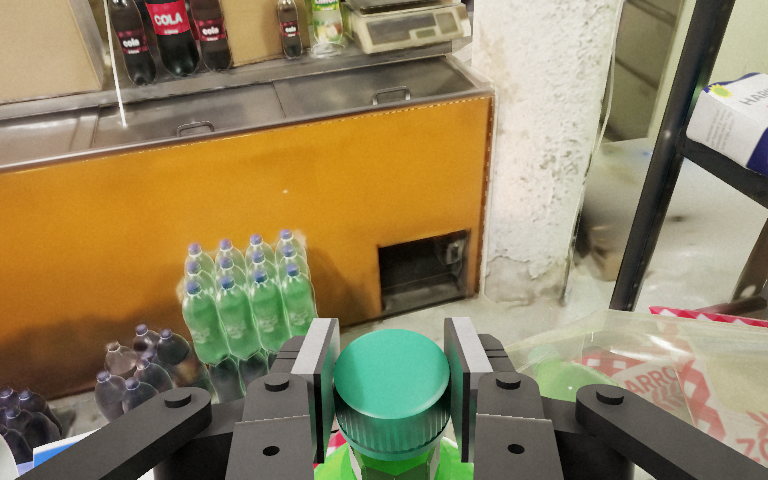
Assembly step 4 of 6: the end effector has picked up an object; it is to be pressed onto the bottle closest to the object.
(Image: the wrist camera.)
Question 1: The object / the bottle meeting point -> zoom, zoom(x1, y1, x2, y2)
zoom(310, 290, 500, 480)
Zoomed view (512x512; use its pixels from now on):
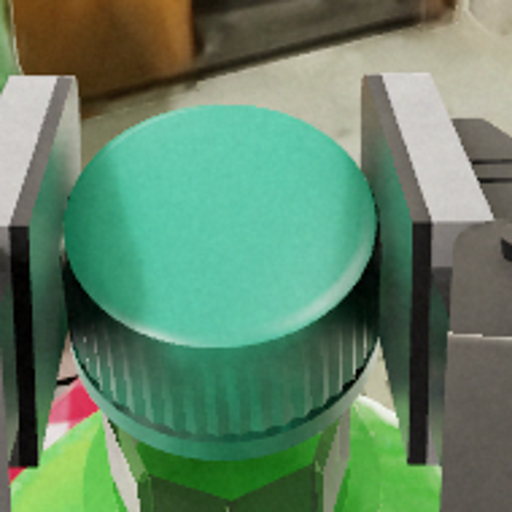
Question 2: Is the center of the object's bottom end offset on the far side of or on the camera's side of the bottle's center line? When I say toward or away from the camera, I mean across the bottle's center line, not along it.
Far side
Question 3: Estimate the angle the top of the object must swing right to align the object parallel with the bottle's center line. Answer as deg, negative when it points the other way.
0
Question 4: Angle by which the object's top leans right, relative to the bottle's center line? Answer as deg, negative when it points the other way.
0
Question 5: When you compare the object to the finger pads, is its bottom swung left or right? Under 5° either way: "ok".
ok
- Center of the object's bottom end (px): (225, 319)
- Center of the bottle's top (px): (226, 395)
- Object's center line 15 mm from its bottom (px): (219, 220)
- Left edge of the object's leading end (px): (70, 329)
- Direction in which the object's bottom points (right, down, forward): [0.05, 0.81, 0.58]
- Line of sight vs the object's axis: 37°
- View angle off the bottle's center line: 34°
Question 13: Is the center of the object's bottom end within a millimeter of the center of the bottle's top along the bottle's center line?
No
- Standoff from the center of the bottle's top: 10.6 mm
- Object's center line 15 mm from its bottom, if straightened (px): (218, 220)
